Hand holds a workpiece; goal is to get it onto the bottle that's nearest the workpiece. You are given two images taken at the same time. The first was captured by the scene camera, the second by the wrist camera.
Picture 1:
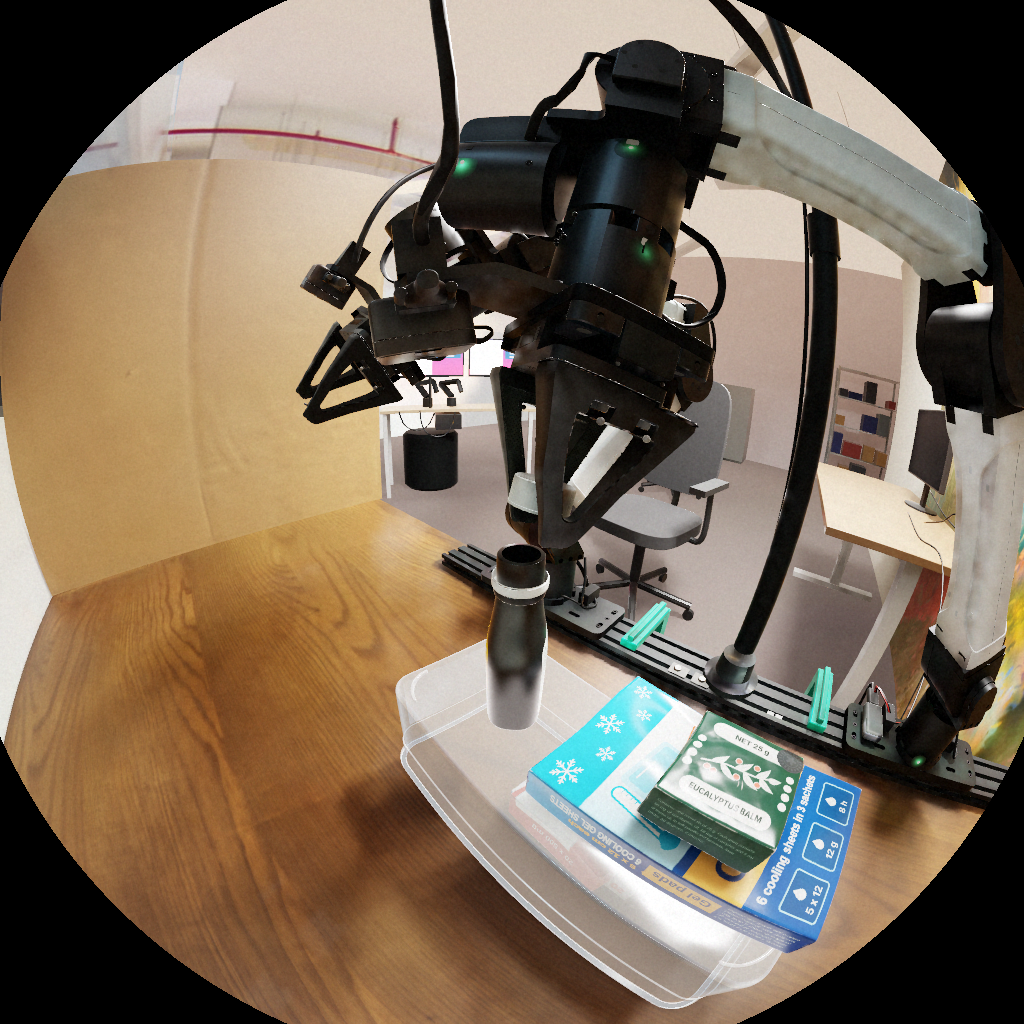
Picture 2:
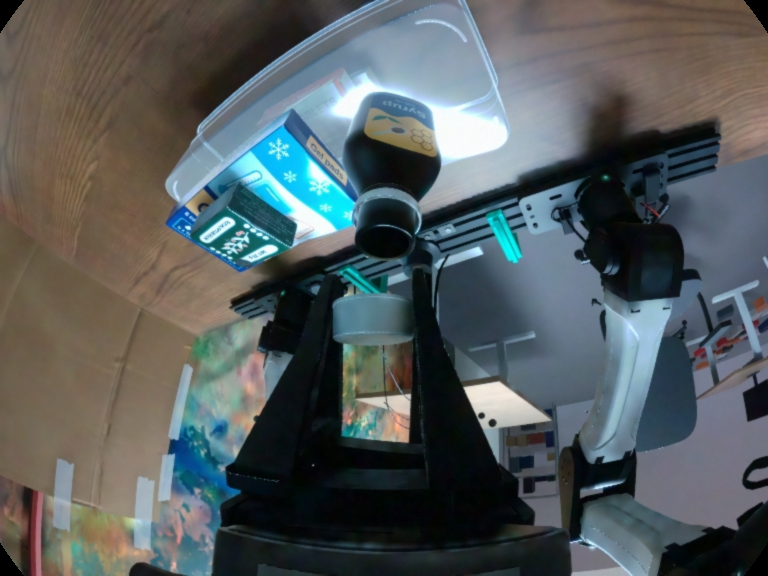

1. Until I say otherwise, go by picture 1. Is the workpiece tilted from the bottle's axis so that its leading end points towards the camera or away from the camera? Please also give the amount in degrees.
towards, 9 deg
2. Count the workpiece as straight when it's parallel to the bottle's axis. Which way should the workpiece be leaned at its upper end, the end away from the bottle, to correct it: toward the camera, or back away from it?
Toward the camera
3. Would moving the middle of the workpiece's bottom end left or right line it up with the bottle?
left
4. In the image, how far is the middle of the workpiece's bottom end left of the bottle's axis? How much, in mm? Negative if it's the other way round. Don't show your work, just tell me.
-7.2
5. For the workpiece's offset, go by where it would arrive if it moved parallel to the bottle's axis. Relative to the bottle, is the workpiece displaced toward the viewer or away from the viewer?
Toward the viewer
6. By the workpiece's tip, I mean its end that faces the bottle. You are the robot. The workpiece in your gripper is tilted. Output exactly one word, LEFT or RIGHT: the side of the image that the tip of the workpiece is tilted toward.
LEFT
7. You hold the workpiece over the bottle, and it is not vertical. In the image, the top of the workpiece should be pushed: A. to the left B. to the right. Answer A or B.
A
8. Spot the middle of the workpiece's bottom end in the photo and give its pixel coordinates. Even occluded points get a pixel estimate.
(538, 508)
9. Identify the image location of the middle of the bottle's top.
(521, 553)
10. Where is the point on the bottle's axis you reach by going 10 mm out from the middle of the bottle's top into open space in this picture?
(522, 535)
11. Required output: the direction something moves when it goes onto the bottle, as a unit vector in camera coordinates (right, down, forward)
[-0.03, 0.93, 0.36]
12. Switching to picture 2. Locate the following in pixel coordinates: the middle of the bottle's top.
(384, 243)
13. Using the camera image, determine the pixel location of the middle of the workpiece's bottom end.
(372, 304)
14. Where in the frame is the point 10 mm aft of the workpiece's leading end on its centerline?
(373, 330)
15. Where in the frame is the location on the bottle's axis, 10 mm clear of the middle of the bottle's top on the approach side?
(382, 263)
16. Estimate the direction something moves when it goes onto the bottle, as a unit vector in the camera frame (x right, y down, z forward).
[0.06, -0.85, 0.53]
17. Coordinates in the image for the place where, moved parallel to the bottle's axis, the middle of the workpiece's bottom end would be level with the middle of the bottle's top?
(377, 253)
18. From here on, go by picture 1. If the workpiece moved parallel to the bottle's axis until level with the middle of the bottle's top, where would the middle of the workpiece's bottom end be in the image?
(535, 555)
